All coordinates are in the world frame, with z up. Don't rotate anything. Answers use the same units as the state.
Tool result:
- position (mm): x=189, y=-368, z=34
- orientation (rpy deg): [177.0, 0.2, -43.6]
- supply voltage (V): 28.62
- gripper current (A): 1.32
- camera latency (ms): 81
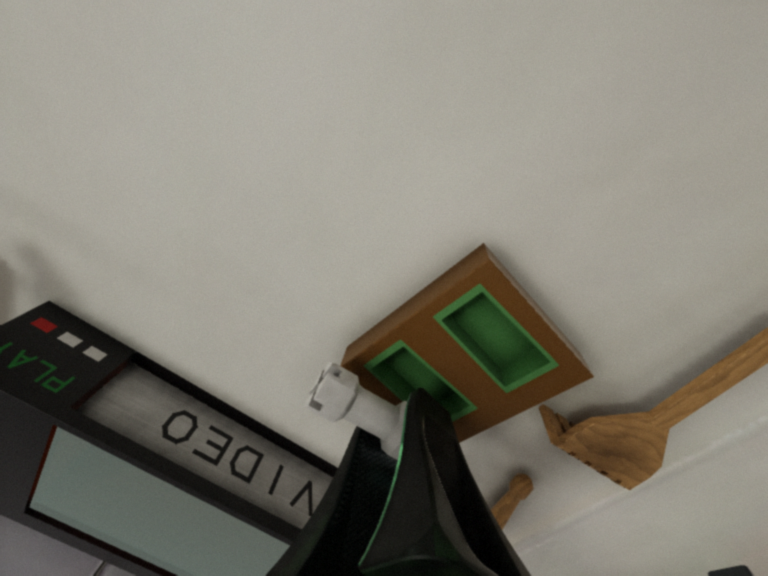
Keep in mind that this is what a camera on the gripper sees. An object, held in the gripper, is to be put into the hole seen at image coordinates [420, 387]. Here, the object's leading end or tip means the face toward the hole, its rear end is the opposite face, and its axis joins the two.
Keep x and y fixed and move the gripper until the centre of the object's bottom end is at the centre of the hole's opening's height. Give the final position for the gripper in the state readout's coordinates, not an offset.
x=189, y=-368, z=21
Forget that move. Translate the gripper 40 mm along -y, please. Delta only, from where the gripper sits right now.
x=0, y=-40, z=0
